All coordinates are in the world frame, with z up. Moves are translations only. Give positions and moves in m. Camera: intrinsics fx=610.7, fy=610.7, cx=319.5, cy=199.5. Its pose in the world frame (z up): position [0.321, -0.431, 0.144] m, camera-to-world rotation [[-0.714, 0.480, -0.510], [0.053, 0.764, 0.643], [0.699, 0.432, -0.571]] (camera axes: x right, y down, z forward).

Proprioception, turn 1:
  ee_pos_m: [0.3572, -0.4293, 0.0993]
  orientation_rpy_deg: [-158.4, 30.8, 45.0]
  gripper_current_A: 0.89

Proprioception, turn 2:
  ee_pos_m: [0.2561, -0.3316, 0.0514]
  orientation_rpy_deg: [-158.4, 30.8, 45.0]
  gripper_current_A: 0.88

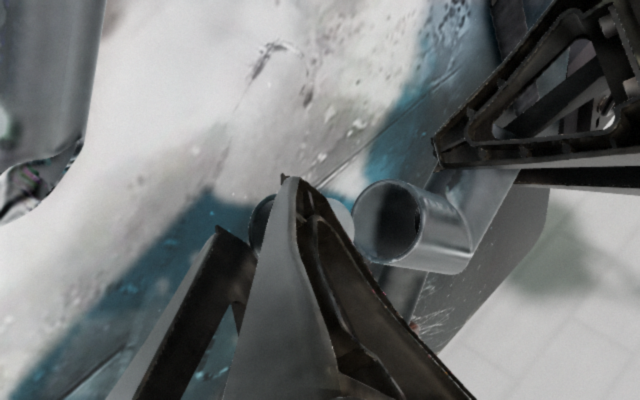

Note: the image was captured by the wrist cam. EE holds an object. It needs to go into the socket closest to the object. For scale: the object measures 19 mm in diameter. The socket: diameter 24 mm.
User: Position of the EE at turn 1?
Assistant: [0.3572, -0.4293, 0.0993]

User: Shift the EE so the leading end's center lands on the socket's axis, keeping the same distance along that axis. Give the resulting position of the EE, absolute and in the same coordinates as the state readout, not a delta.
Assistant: [0.2512, -0.3369, 0.0492]
